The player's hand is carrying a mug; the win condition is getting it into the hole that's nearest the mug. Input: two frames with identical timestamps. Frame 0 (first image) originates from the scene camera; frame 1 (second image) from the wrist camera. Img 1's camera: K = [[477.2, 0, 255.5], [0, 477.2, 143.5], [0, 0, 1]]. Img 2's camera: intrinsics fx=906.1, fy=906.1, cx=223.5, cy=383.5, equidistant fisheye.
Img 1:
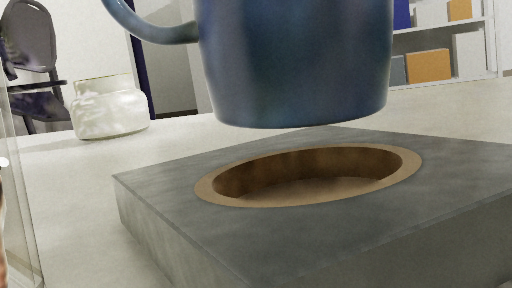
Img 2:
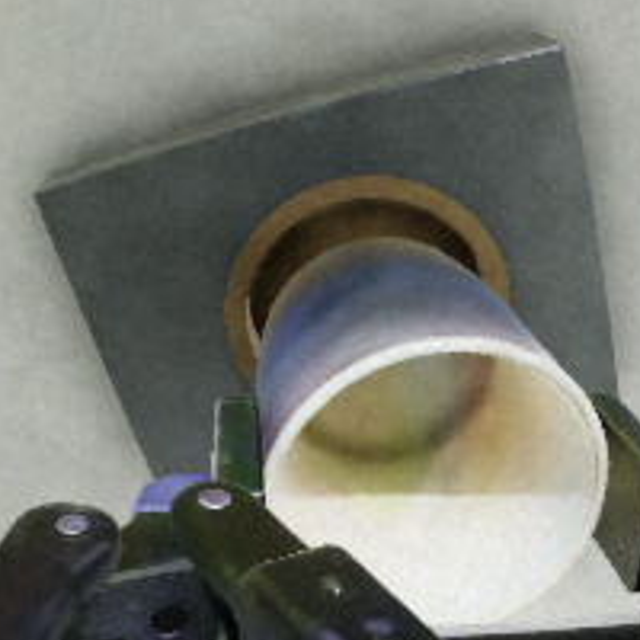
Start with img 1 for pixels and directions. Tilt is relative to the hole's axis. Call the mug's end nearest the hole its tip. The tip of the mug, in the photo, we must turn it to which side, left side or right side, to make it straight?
right
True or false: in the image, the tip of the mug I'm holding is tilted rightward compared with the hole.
False
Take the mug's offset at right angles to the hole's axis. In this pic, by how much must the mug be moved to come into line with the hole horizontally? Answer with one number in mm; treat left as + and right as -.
+1 mm
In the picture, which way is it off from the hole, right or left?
right
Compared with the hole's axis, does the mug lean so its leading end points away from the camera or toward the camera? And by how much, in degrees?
Away, 3.2°
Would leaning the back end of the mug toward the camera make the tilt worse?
Yes
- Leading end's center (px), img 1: (299, 110)
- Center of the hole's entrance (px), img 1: (304, 169)
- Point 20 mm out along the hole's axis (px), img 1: (296, 108)
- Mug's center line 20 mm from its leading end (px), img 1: (294, 47)
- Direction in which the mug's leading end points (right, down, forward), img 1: [0.10, 0.97, 0.24]
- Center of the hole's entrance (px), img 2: (369, 315)
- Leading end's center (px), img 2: (377, 346)
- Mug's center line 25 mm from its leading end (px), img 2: (396, 395)
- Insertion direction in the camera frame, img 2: [0.06, -0.48, 0.87]
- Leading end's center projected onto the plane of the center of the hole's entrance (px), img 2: (370, 312)
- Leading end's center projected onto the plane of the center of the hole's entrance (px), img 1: (307, 168)
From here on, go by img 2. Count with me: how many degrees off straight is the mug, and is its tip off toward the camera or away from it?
1.5 degrees, away from the camera.
